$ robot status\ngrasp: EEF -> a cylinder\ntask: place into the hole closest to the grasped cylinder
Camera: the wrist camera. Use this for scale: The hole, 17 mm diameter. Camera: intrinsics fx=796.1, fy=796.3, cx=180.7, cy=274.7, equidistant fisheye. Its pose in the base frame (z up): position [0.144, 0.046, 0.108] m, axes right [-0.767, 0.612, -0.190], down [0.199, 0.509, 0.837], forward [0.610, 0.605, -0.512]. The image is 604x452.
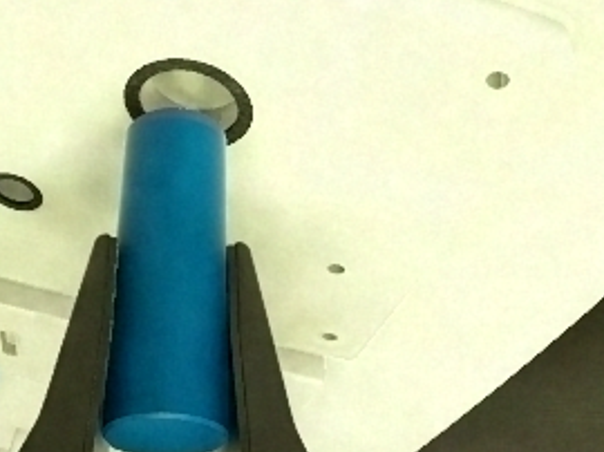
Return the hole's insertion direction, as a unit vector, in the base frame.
[0.00, 0.00, -1.00]
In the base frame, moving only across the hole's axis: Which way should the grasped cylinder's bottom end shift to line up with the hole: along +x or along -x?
+x
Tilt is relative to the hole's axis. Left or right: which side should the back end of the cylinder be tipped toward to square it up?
Left
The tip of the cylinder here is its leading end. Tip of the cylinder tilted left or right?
Left
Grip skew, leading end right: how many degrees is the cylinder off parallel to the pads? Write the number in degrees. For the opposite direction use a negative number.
-0.1
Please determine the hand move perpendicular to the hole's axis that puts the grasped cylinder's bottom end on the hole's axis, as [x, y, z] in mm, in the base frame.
[2.2, 2.8, 0.0]
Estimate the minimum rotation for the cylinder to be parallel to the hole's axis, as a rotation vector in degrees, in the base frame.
[6, 8, 0]
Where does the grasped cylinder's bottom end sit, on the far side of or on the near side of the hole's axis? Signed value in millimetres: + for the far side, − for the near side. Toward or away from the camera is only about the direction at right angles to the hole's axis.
-3.5
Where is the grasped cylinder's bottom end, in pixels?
(175, 139)
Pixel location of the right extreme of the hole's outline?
(237, 120)
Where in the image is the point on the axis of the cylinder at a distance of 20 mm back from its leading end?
(172, 245)
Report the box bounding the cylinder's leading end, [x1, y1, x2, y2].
[124, 105, 226, 171]
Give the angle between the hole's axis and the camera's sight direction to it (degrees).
47.3
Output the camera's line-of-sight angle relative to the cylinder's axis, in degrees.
48.9
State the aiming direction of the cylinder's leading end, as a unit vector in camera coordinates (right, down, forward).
[0.02, -0.85, 0.52]
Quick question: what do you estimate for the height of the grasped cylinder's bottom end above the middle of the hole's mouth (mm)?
10.7
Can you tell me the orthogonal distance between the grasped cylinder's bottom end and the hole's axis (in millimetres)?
3.5
